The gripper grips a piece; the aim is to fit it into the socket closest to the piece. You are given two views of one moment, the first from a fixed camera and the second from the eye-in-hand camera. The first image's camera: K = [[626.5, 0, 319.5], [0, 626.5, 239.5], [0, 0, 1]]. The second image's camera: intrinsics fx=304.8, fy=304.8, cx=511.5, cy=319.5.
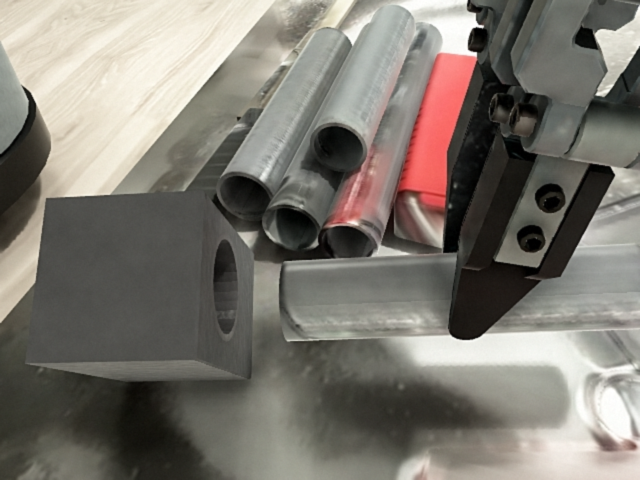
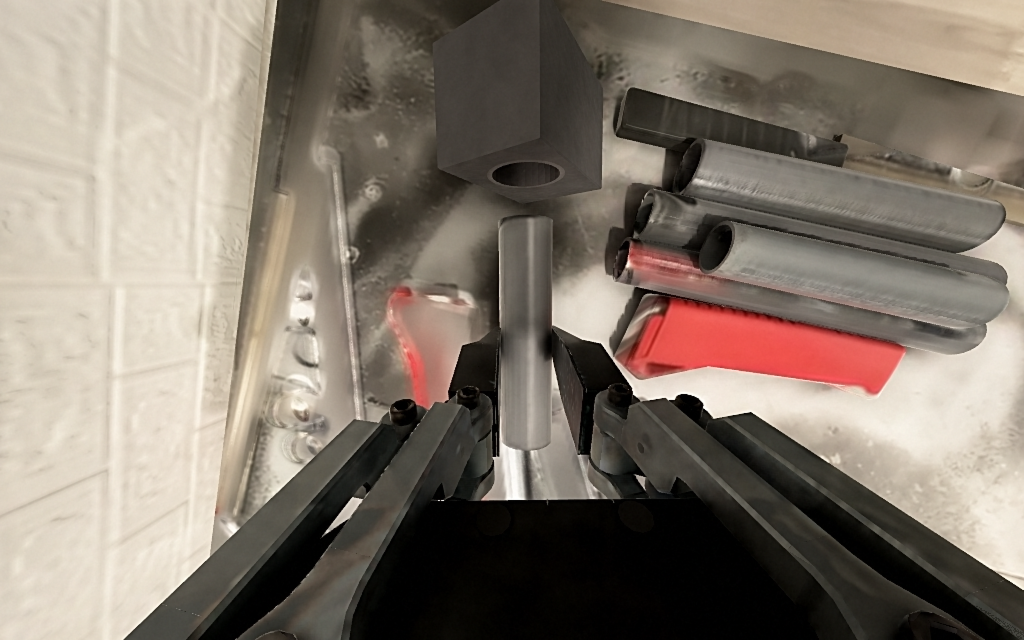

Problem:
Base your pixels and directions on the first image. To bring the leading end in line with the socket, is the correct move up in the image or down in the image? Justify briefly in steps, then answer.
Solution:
Leading end at (286, 300), socket at (226, 286)
Gap along the axis ≈ 15.7 mm
Pushed straight in, it lands at (230, 302)
Its miss has a component of 16.2 px down in the image
Scale that way ≈ 3.66 px/mm
Offset = 16.2 / 3.66 = 4.4 mm
Final answer: up
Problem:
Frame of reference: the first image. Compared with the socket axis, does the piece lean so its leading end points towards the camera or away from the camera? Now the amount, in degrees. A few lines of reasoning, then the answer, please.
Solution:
If it were straight, the piece would be seen about 81° from end-on
It's seen about 79° from end-on
Its tail end leans 81 - 79 = 2° towards the camera, so its leading end points away from the camera
Final answer: 2° away
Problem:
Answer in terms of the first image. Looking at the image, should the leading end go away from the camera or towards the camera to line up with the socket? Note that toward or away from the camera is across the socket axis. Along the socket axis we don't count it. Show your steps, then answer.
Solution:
The first image: leading end at (286, 300), socket at (226, 286)
The second image: leading end at (525, 221), socket at (525, 175)
Let g be the gap along the axis, d the offset away from the first image's camera, and s the offset downward in the first image
s ≈ 4.4 mm
In the first image it looks 16.3 mm out along the axis: 0.97 g + 0.25 d = 16.3
In the second image it looks -0.3 mm across the axis (right is positive): 0.68 d - 0.74 s = -0.3
Solving: g = 15.7 mm, d = 4.3 mm
Final answer: towards
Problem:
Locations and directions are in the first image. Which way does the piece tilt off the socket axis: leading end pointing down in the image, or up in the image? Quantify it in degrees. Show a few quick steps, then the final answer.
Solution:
Leading end at (286, 300)
50 mm back along its center line: (472, 292)
If it were straight, that would be at (472, 295)
The difference has a component of 2.2 px up in the image
At about 3.78 px/mm, that's 2.2 / 3.78 = 0.6 mm
Its tail end leans asin(0.6 / 50) = 1° that way, so its leading end points down in the image
Final answer: 1° down
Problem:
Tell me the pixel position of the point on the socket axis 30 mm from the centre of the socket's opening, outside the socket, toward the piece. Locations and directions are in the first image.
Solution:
(336, 282)
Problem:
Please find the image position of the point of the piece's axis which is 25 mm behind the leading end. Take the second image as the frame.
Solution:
(525, 283)
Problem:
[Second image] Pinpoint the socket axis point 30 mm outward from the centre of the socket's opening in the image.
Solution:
(526, 255)
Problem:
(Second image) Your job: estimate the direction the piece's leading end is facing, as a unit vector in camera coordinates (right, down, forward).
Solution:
[-0.01, -1.00, -0.09]
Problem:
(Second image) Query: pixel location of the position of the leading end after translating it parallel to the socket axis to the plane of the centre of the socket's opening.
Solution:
(525, 181)
